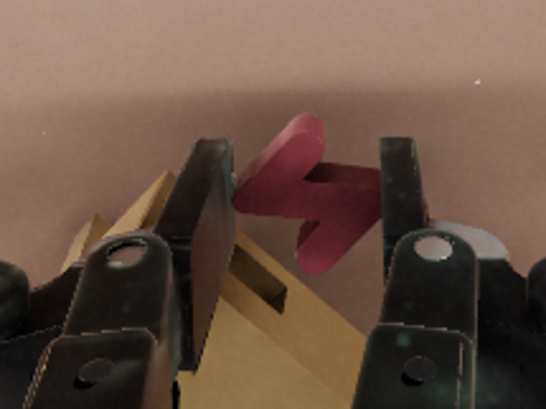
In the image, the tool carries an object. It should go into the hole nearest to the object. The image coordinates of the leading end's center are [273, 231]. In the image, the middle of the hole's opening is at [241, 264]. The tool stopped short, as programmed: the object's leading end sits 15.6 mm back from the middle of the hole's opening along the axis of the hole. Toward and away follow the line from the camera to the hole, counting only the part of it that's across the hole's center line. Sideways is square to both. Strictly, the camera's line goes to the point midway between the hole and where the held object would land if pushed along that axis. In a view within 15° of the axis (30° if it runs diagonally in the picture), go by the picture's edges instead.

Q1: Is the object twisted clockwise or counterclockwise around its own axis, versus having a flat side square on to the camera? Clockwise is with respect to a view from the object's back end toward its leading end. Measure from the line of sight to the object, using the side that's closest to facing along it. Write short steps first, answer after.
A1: Across its leading end, its midline runs from [230, 195] to [315, 267]
Square to the camera, that would run from [235, 188] to [312, 276]
So it's rolled about 18° counterclockwise
So: Counterclockwise

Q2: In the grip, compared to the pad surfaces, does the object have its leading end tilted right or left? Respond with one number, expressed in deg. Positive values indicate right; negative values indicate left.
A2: -44

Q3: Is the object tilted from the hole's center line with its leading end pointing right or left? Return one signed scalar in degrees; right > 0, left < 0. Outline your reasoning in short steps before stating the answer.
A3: Leading end at [273, 231]
20 mm back along its center line: [340, 161]
If it were straight, that would be at [341, 163]
The difference has a component of 1.2 px left
At about 5.28 px/mm, that's 1.2 / 5.28 = 0.2 mm
Its back end leans asin(0.2 / 20) = 1° that way, so its leading end points right
So: +1

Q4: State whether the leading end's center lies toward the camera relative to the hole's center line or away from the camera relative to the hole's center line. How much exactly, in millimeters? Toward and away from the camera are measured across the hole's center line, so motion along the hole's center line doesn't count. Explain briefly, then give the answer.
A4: Leading end at [273, 231], hole at [241, 264]
Gap along the axis ≈ 15.6 mm
Pushed straight in, it lands at [222, 283]
Its miss has a component of 27.0 px toward the camera
Scale that way ≈ 2.83 px/mm
Offset = 27.0 / 2.83 = 9.5 mm
So: Toward, 9.5 mm

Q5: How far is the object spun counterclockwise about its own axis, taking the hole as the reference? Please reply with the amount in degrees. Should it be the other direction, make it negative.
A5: +1

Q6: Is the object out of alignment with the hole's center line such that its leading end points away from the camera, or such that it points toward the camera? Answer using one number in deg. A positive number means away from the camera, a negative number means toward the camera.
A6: -1
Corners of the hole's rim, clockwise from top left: [202, 214], [287, 286], [282, 316], [191, 240]
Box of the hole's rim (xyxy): [191, 214, 287, 316]
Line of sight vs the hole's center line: 59 degrees
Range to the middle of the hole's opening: 19.1 cm
